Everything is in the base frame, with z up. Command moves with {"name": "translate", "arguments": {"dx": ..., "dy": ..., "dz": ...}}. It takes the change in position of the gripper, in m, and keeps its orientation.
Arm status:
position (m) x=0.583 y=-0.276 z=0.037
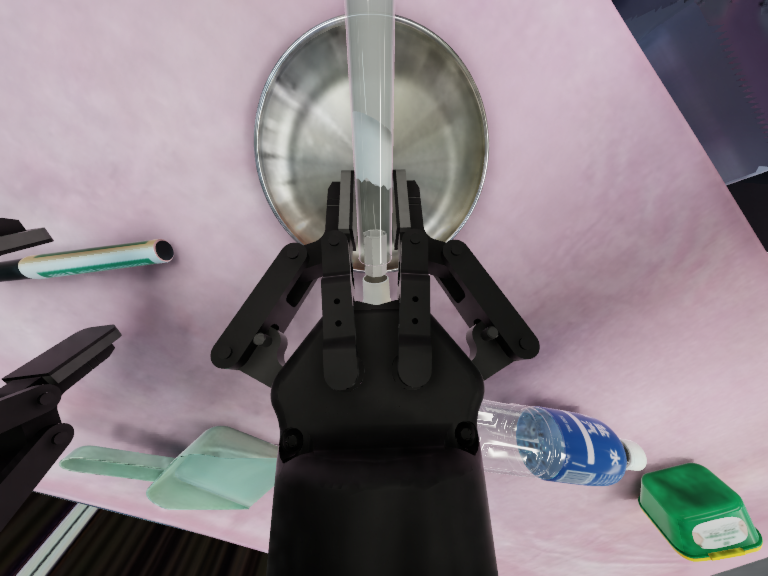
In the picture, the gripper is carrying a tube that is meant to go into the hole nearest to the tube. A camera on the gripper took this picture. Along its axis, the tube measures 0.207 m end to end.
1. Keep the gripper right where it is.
{"name": "translate", "arguments": {"dx": 0.000, "dy": 0.000, "dz": 0.000}}
